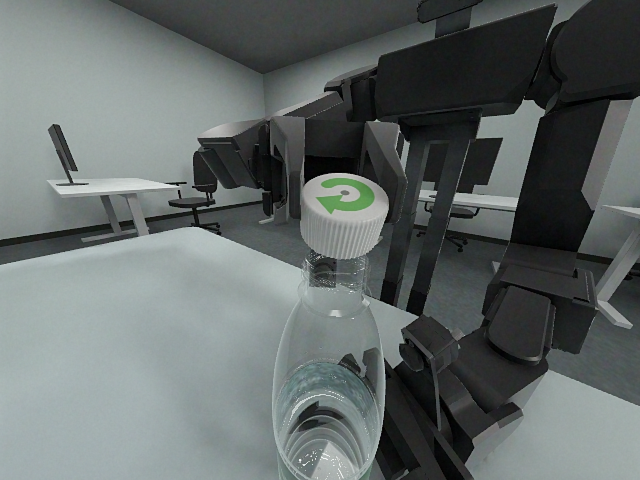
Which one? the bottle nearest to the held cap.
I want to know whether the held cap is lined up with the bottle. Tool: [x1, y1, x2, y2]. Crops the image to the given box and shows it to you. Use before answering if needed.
[280, 180, 400, 300]
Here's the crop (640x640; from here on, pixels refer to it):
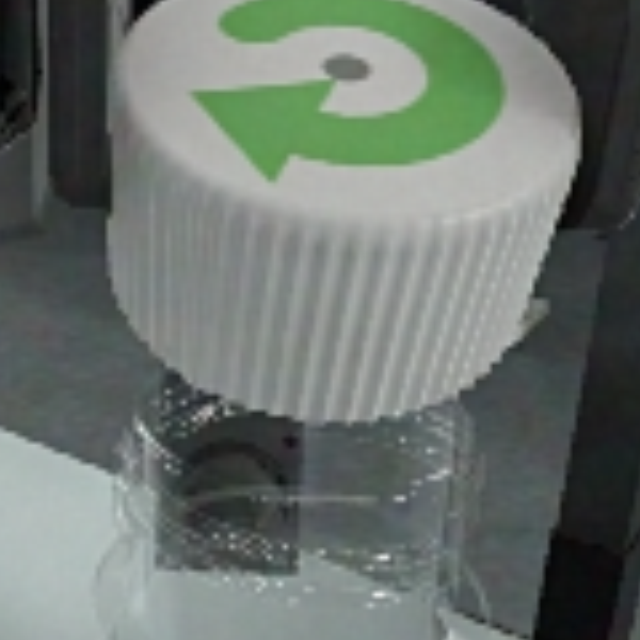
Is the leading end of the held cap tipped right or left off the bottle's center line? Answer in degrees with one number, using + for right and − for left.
-4
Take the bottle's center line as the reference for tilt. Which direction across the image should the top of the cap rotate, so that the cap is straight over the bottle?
Left
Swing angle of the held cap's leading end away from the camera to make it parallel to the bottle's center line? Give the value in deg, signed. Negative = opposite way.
-25
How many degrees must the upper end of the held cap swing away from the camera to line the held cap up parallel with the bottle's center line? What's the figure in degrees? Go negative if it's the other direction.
25
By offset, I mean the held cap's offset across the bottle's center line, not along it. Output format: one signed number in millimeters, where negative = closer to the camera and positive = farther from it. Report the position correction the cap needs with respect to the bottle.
-3
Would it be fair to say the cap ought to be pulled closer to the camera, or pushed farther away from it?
pulled
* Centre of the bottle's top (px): (300, 410)
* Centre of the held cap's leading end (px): (315, 259)
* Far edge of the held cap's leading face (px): (329, 137)
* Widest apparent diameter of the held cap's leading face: 416 px
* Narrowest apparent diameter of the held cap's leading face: 283 px
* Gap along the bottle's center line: 11 mm
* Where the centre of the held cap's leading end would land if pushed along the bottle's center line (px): (305, 393)
